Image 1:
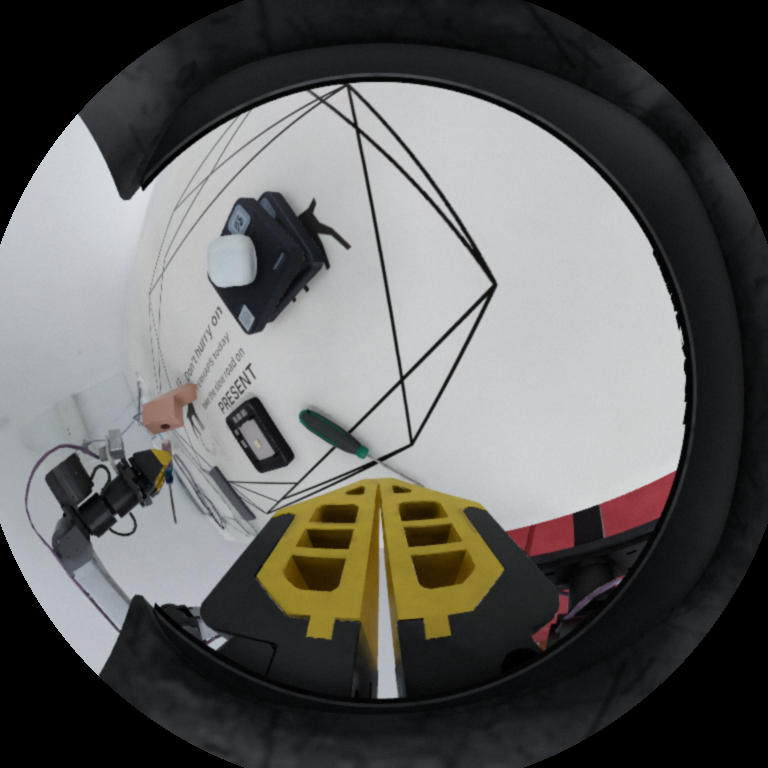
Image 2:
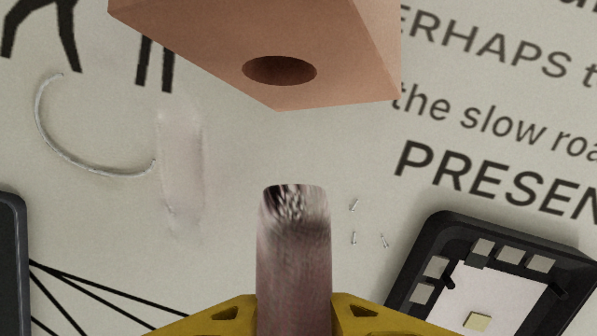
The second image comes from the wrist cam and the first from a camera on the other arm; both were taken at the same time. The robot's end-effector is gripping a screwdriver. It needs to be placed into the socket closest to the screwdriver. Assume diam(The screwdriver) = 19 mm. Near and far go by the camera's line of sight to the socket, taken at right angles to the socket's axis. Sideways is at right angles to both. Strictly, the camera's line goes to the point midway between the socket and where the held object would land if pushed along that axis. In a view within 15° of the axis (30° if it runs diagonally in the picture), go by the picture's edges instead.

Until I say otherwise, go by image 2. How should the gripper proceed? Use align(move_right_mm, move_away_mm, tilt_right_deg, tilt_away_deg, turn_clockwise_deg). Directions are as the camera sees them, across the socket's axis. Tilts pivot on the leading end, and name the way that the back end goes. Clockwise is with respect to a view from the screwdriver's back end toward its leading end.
align(-4.8, 0.6, -2, 3, 0)
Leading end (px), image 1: (166, 440)
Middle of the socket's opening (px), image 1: (165, 426)
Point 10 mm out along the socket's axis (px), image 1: (165, 431)
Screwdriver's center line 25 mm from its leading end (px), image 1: (166, 452)
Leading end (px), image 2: (294, 183)
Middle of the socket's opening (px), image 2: (279, 72)
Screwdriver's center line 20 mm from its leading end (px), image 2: (294, 262)
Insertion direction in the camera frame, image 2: [0.03, -0.99, 0.13]
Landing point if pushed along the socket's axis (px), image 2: (297, 72)
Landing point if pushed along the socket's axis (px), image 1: (165, 425)
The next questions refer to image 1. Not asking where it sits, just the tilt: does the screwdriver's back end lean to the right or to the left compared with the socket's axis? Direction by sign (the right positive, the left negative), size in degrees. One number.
-3
